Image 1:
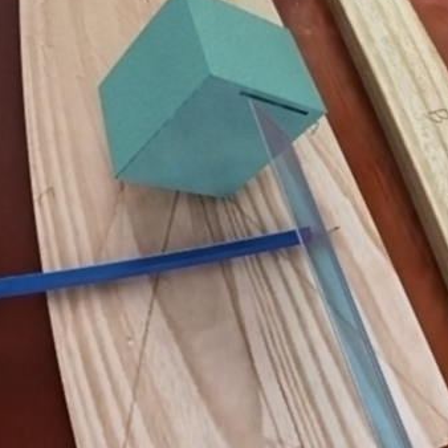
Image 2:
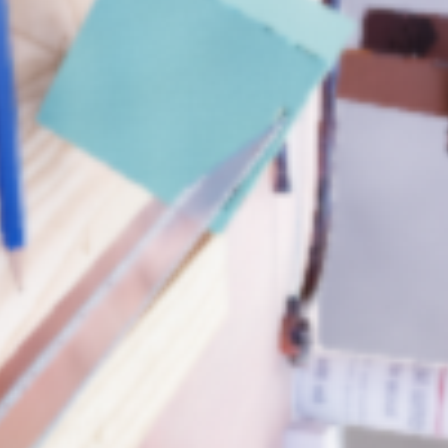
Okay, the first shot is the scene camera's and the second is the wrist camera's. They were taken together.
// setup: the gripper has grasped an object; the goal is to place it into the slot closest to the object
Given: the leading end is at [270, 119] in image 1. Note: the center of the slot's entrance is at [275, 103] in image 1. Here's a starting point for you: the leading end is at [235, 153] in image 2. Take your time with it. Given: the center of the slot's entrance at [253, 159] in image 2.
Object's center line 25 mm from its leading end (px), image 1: [292, 178]
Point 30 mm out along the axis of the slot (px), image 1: [304, 174]
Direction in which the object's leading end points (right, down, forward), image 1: [-0.31, -0.77, 0.56]
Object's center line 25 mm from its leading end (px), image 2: [209, 185]
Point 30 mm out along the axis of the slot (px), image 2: [223, 199]
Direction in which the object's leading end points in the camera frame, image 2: [0.41, -0.34, 0.84]
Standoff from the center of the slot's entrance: 3.8 mm
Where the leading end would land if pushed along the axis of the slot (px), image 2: [239, 149]
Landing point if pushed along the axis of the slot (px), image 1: [266, 111]

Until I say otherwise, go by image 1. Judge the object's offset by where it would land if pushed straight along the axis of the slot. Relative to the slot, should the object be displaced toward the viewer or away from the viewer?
Toward the viewer

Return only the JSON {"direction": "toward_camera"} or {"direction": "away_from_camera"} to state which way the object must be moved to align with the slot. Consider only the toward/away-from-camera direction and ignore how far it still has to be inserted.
{"direction": "toward_camera"}

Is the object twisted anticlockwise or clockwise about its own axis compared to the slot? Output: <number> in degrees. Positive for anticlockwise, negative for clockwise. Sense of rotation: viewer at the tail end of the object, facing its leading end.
-22
